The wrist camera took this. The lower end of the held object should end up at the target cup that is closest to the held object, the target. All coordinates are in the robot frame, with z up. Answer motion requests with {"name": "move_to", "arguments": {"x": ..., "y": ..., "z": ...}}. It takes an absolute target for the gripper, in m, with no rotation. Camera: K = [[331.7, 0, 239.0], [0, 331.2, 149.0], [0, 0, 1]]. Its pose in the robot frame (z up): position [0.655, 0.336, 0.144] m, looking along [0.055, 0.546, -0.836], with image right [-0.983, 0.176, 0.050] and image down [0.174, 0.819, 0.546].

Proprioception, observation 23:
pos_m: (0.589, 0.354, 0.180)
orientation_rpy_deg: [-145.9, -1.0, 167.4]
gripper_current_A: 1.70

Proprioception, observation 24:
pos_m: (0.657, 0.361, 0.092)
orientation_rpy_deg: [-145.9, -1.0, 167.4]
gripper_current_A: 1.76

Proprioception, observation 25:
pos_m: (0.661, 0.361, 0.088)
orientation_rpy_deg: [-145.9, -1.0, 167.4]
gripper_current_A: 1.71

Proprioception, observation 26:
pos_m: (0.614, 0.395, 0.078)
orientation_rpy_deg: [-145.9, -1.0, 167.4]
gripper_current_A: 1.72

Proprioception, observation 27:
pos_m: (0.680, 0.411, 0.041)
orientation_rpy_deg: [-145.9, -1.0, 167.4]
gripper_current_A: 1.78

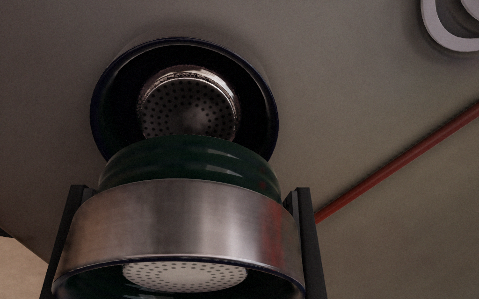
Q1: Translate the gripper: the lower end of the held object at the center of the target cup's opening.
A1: {"name": "move_to", "arguments": {"x": 0.680, "y": 0.397, "z": 0.026}}
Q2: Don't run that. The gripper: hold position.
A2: {"name": "move_to", "arguments": {"x": 0.680, "y": 0.411, "z": 0.041}}
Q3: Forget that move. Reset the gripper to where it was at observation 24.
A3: {"name": "move_to", "arguments": {"x": 0.657, "y": 0.361, "z": 0.092}}
